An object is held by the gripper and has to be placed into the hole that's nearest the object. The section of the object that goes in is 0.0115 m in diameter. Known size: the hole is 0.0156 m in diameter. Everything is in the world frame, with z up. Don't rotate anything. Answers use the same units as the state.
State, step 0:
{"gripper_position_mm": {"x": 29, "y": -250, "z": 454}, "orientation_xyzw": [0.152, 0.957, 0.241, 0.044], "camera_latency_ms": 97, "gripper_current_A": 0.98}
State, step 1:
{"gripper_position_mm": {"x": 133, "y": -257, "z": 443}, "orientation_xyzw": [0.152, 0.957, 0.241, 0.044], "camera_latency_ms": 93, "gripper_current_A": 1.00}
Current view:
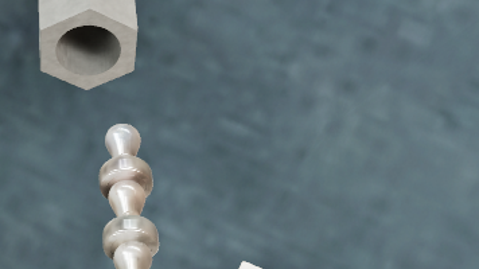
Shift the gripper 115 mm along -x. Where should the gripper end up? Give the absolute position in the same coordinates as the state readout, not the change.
{"x": 18, "y": -257, "z": 443}
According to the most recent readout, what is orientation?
[0.152, 0.957, 0.241, 0.044]
